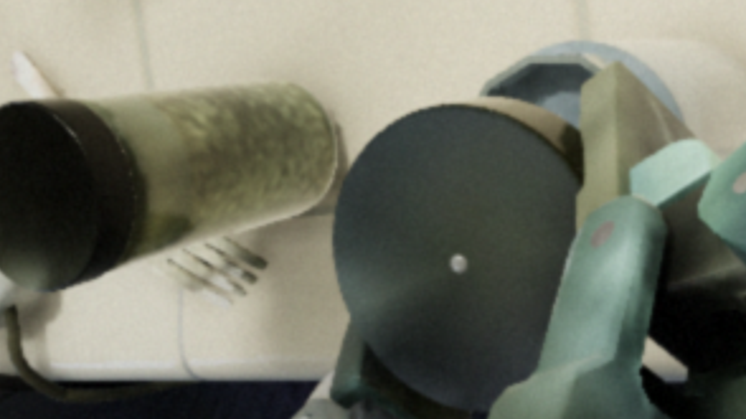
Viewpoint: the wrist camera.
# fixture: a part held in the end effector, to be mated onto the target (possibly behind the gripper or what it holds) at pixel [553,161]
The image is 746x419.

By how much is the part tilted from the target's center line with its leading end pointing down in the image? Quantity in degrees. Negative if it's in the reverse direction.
-2
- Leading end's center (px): (499, 243)
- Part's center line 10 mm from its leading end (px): (467, 260)
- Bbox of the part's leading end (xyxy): [376, 96, 639, 384]
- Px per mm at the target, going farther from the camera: 5.2
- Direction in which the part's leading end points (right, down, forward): [0.42, -0.17, 0.89]
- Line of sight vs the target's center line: 24°
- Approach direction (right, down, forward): [0.42, -0.14, 0.90]
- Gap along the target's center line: 2.86 cm
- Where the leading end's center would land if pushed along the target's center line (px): (571, 212)
